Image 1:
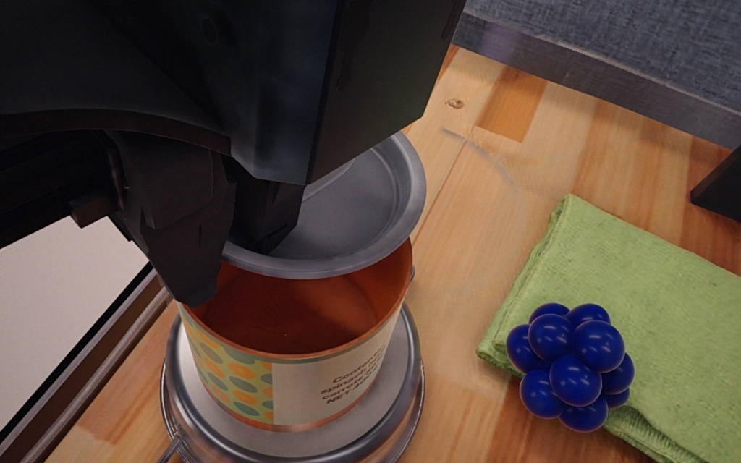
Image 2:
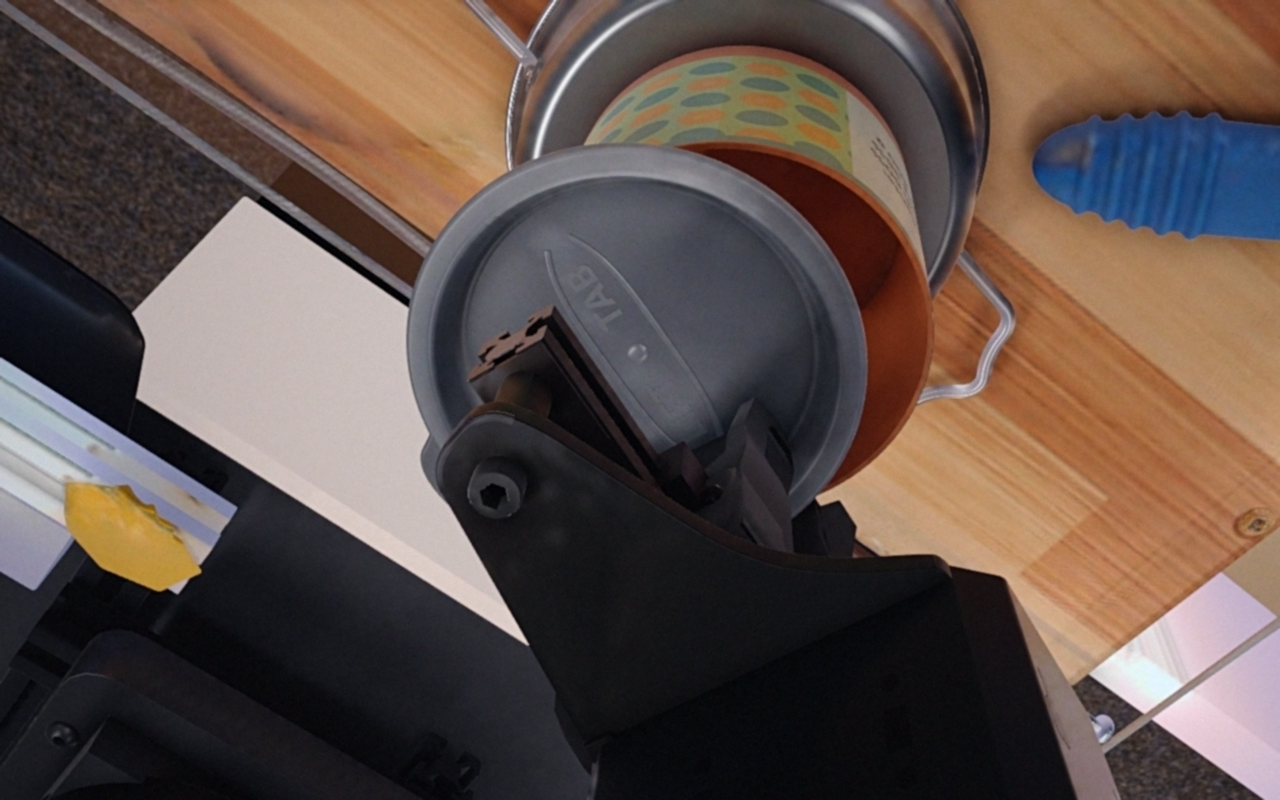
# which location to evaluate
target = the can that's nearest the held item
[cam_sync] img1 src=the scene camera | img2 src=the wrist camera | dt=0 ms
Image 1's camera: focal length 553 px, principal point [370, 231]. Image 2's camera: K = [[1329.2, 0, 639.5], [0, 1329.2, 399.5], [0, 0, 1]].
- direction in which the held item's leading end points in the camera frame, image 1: [-0.15, 0.63, 0.76]
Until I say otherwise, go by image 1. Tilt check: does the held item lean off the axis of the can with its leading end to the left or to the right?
left
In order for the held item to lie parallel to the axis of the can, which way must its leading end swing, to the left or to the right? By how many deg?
right, 1.7°
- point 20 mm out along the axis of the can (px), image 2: [718, 407]
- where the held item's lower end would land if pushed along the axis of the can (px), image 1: [297, 208]
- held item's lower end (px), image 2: [638, 352]
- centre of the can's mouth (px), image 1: [294, 245]
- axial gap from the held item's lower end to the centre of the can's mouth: 9.6 mm
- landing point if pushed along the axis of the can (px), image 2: [644, 323]
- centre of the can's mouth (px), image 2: [722, 341]
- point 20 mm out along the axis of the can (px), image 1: [295, 196]
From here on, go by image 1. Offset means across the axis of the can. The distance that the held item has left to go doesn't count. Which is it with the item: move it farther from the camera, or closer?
Move it closer to the camera, 12.3 mm.
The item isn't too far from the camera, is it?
Yes, it is.
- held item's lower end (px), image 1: [298, 185]
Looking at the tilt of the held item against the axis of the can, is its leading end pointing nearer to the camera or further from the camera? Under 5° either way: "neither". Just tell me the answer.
neither
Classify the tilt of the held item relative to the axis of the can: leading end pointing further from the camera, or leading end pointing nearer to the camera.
nearer
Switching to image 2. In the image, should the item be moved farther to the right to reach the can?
Yes
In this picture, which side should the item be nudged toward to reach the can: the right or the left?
It should be nudged toward the right.
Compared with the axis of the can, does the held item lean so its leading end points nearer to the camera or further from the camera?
further
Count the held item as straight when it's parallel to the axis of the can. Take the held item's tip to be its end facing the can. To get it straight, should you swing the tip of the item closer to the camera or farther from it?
closer
